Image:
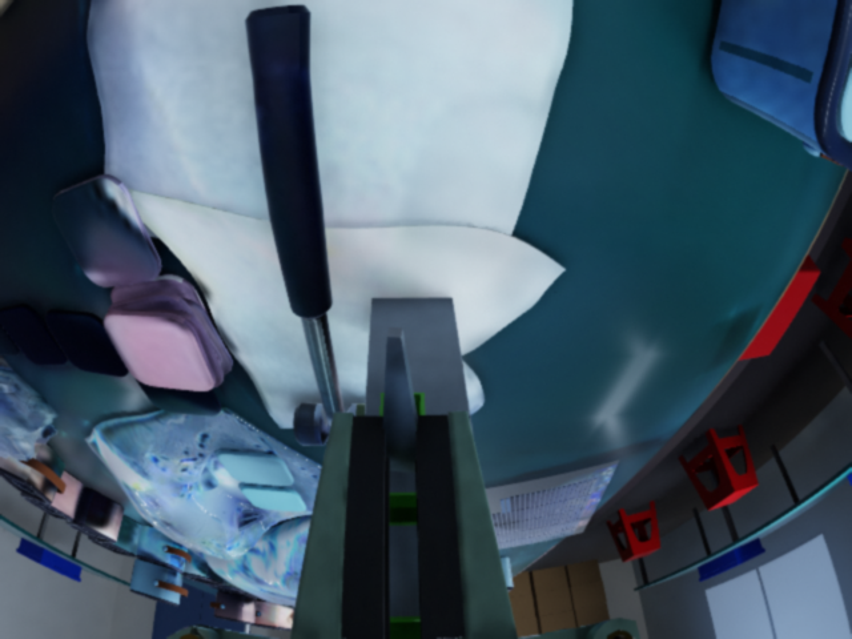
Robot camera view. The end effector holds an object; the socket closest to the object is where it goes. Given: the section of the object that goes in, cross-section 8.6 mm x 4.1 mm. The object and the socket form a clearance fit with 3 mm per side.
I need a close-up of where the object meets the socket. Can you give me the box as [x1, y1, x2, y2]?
[270, 380, 470, 580]
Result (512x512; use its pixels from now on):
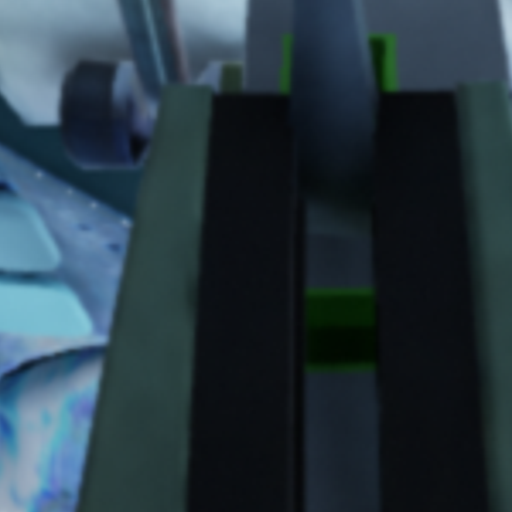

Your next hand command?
Swing the object's back end 6° farther from the camera, pivoting on its leading end. Turn it 7° counterclockwise, as seen from its back end. Shift the object 4.8 mm closer to the camera. Then slide it straight in.

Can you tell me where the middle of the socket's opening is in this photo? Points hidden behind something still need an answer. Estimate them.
[345, 329]

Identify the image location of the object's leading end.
[342, 220]

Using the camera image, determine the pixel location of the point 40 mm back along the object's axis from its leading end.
[330, 50]

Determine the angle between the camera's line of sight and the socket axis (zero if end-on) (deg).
19°

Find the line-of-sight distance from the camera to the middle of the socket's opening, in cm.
13.9 cm

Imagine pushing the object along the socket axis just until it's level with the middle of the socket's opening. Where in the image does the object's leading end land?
[343, 296]
